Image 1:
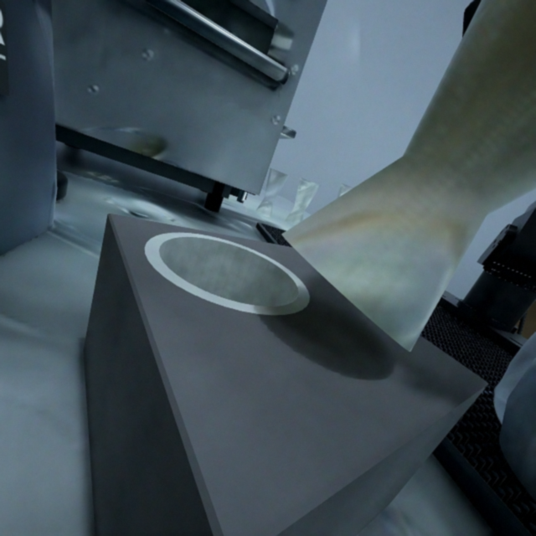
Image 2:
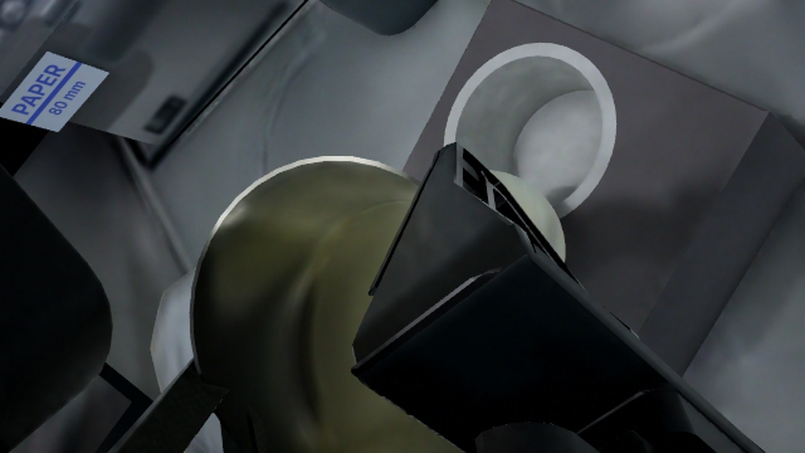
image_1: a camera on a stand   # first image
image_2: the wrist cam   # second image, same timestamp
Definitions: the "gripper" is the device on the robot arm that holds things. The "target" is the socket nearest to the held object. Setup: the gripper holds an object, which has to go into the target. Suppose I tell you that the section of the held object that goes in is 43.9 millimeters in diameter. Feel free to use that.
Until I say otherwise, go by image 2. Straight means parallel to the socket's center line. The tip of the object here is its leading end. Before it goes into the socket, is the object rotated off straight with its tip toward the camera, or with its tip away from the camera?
It's rotated with its tip away from the camera.
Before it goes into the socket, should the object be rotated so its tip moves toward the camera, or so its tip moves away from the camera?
It should be rotated so its tip moves toward the camera.
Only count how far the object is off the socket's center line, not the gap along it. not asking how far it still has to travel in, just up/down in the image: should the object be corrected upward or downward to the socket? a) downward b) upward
b
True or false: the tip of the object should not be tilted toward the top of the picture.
True
